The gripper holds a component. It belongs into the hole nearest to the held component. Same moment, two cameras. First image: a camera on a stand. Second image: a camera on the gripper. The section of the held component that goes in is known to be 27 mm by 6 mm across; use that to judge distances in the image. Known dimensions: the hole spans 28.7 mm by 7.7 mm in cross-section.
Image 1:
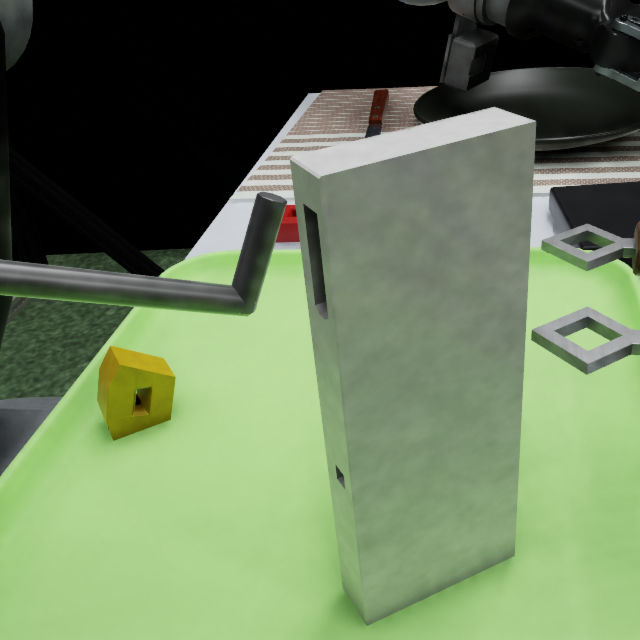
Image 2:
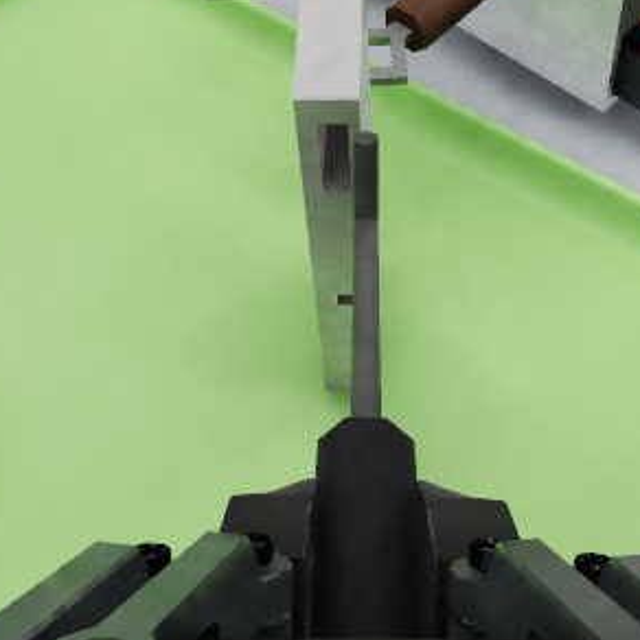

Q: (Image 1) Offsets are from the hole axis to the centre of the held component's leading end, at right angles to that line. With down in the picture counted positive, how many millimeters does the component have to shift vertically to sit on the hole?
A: 4.5 mm

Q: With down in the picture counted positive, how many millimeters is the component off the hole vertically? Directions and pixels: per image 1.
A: -4.5 mm

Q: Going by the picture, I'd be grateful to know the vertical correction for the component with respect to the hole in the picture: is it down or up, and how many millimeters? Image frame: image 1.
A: Down, 4.5 mm

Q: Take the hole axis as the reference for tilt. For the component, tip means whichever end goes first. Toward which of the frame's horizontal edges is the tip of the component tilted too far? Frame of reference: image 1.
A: Toward the bottom edge

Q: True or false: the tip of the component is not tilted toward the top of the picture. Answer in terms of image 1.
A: True

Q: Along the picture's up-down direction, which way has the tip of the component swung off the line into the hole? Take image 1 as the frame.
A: Downward

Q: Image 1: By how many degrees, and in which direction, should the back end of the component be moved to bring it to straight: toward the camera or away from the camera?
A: 13.5°, away from the camera

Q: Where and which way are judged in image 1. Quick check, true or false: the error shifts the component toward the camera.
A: True

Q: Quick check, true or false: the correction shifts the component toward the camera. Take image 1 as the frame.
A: False

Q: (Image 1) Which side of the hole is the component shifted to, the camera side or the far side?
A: The camera side, 12.0 mm.
